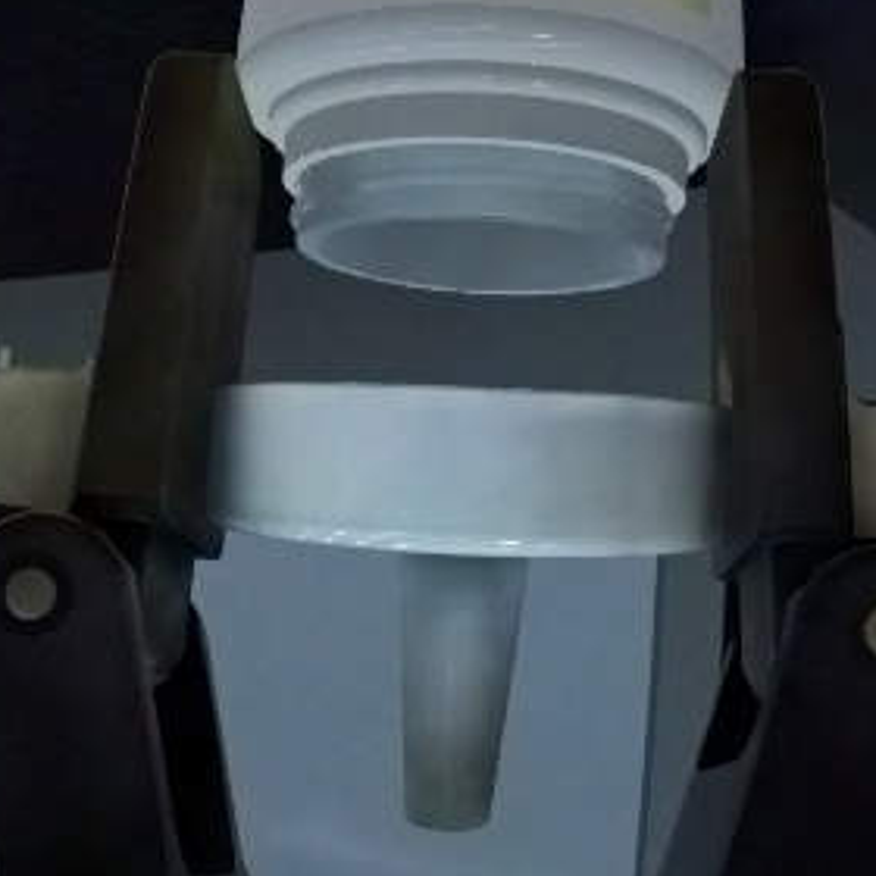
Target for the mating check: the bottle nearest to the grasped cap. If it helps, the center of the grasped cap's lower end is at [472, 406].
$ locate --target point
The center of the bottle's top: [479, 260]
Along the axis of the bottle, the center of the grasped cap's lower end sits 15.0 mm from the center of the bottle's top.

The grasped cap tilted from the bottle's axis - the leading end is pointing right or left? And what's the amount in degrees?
1° left
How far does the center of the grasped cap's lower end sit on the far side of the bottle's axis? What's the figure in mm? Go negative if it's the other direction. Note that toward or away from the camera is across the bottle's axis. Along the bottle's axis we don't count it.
-15
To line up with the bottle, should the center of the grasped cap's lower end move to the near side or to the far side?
Far side
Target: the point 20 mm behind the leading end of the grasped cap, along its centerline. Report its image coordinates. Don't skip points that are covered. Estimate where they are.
[457, 658]
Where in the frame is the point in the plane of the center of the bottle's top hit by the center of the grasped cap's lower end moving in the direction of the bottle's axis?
[483, 221]
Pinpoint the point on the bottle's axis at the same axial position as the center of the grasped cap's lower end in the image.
[469, 422]
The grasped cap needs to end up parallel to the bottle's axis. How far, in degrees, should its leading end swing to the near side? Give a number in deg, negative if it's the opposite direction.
-2
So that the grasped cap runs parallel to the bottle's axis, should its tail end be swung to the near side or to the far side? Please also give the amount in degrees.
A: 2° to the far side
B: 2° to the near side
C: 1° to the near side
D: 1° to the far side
B
